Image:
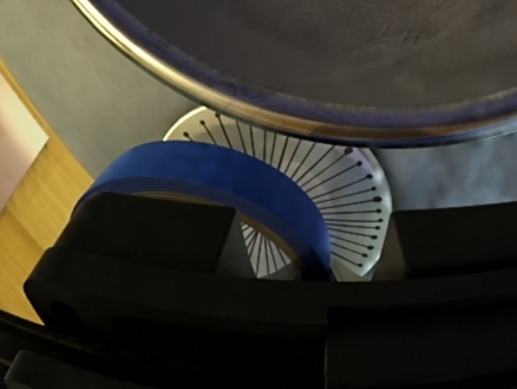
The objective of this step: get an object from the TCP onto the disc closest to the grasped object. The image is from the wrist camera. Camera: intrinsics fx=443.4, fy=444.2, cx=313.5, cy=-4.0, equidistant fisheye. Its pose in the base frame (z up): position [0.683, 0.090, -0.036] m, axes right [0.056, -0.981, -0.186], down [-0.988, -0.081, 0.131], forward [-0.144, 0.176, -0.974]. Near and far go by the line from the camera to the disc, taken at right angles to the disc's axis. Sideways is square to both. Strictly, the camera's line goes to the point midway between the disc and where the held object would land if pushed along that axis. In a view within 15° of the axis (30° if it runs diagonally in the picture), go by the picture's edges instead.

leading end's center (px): (205, 247)
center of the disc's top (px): (263, 213)
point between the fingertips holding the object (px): (314, 268)
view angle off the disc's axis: 39°
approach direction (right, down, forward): [0.19, -0.13, 0.97]
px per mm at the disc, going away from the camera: 1.8
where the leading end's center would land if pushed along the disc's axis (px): (227, 212)
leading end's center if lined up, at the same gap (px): (244, 249)
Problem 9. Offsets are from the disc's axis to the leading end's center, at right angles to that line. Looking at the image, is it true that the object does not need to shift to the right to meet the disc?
No
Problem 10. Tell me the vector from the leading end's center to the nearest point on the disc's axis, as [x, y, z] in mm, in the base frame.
[3.6, -15.8, 0.0]
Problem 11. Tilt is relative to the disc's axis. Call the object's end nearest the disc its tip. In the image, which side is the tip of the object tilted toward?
Left
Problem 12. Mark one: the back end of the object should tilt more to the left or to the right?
left
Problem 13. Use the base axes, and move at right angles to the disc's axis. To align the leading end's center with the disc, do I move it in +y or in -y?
-y
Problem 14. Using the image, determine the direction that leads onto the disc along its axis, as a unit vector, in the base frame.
[0.00, 0.00, -1.00]
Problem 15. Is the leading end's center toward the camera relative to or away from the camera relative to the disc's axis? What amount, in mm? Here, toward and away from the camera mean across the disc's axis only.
10 mm away
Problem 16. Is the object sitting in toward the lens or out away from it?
out
